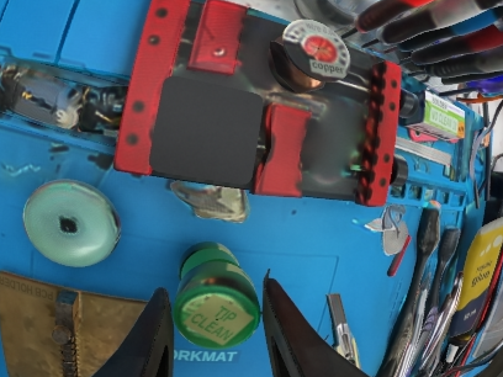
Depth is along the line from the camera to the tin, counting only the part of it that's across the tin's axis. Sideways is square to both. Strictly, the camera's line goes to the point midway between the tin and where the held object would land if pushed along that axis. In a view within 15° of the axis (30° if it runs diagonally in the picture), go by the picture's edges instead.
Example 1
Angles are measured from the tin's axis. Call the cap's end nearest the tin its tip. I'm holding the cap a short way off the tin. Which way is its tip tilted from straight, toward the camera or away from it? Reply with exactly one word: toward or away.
away
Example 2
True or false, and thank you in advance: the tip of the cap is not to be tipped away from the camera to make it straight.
True
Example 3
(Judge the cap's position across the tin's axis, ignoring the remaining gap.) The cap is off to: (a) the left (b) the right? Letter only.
a
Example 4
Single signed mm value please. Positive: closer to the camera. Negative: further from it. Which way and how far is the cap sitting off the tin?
1.9
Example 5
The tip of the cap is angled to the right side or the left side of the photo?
It is angled to the right side.
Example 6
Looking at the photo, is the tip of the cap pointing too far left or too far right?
It's pointing too far right.
